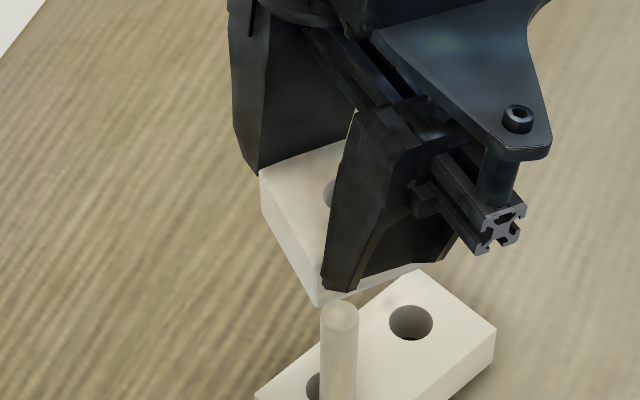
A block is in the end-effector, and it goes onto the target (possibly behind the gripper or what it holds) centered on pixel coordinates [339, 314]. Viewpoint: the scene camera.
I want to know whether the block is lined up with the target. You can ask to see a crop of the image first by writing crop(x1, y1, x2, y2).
crop(190, 150, 440, 400)
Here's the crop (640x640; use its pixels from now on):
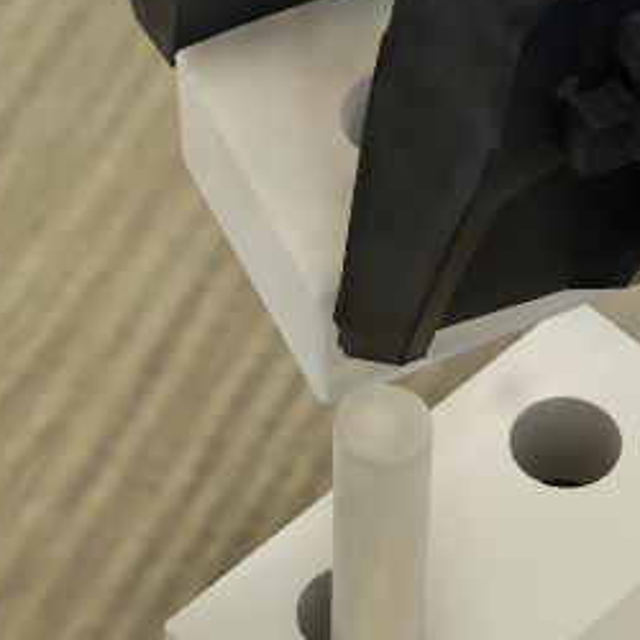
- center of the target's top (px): (383, 421)
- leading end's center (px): (404, 224)
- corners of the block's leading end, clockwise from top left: (180, 159), (481, 50), (634, 292), (322, 410)
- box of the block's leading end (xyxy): [180, 50, 634, 410]
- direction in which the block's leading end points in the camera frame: [0.03, 0.64, 0.77]
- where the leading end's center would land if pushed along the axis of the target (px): (397, 446)
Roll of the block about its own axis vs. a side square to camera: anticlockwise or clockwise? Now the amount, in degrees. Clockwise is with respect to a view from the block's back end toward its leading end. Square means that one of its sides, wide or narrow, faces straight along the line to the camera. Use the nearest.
anticlockwise, 24°
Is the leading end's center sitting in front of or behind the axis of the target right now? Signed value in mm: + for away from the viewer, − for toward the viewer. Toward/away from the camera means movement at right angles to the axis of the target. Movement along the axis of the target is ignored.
-2.8
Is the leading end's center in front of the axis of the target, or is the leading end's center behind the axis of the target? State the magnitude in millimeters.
in front, 2.8 mm
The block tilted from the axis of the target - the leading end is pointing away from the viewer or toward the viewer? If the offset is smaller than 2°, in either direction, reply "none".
none
